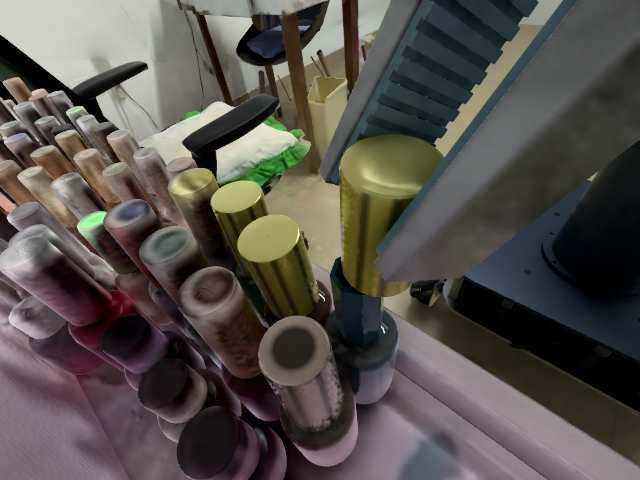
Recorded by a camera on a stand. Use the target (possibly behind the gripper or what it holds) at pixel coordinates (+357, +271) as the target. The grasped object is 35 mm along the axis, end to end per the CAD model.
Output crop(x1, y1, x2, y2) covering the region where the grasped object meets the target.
crop(260, 100, 490, 330)
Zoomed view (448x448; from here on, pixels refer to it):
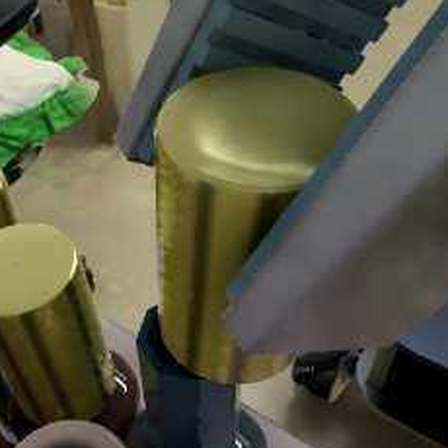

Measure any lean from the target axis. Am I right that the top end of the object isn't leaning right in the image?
No

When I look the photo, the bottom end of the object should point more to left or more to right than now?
right

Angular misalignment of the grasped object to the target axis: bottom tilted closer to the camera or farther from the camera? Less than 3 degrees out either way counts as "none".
Farther

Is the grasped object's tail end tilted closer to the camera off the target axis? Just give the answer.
Yes
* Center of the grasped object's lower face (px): (231, 321)
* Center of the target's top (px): (190, 334)
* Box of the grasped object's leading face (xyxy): [158, 265, 305, 386]
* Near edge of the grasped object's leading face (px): (232, 386)
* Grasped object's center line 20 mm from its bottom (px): (244, 226)
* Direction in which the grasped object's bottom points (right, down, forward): [0.07, 0.63, 0.77]
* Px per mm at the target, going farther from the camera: 5.4
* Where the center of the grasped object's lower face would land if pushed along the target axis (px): (230, 331)
